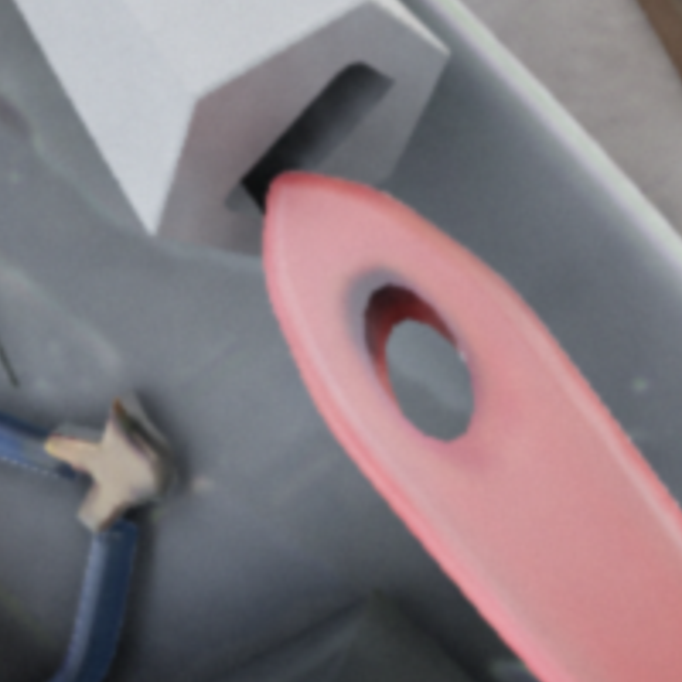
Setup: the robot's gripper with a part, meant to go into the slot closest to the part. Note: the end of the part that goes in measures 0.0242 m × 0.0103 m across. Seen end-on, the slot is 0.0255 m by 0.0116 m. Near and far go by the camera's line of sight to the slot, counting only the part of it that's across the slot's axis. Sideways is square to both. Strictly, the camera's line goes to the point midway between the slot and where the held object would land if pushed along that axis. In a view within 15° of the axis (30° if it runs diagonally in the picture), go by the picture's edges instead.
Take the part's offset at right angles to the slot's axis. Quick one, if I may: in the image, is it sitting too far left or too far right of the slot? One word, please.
left
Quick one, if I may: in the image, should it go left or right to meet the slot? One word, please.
right
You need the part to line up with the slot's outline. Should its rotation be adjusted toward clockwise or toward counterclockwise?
It should be adjusted toward counterclockwise.
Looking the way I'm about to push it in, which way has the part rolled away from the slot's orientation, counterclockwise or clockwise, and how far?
Clockwise, 23°.
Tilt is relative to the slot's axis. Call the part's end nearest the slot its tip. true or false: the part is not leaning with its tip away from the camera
false
